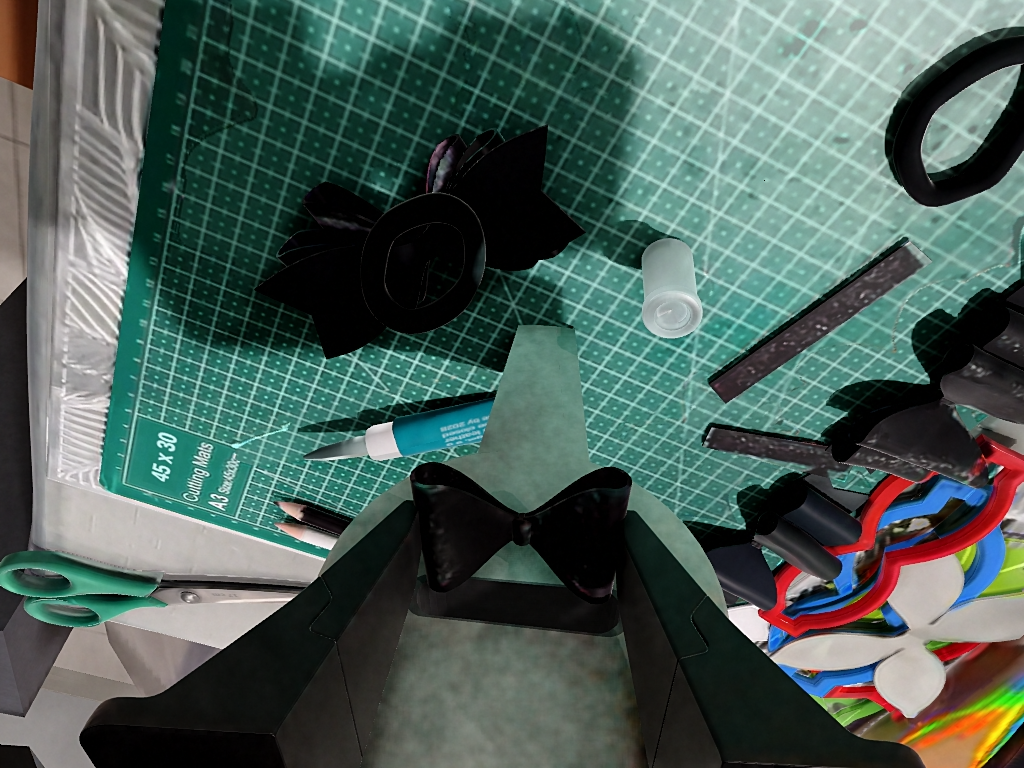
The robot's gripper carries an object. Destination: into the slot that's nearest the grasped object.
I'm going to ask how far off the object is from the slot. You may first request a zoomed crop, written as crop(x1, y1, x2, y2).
crop(350, 360, 690, 700)
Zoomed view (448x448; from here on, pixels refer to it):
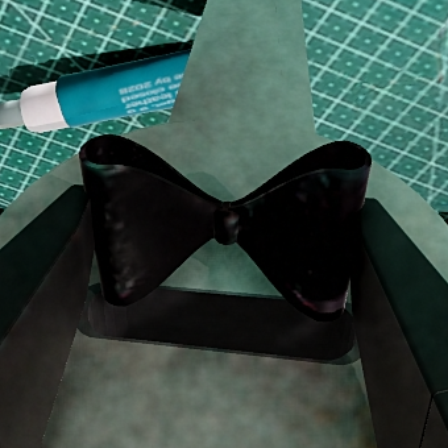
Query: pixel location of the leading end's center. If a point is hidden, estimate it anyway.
(221, 299)
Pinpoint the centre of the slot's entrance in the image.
(221, 321)
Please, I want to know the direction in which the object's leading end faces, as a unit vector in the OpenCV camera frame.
[-0.01, 0.86, 0.51]
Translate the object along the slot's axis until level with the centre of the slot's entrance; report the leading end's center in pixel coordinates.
(221, 303)
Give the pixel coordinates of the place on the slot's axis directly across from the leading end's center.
(221, 317)
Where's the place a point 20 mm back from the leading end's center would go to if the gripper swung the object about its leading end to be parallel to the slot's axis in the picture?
(223, 234)
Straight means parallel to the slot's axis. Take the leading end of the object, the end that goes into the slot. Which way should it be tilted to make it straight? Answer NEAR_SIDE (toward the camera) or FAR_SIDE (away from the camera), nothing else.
FAR_SIDE
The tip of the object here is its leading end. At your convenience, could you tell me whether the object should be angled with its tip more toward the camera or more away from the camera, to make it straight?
Away
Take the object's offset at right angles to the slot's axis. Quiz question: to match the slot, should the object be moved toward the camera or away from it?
Toward it
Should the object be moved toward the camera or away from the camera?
toward the camera
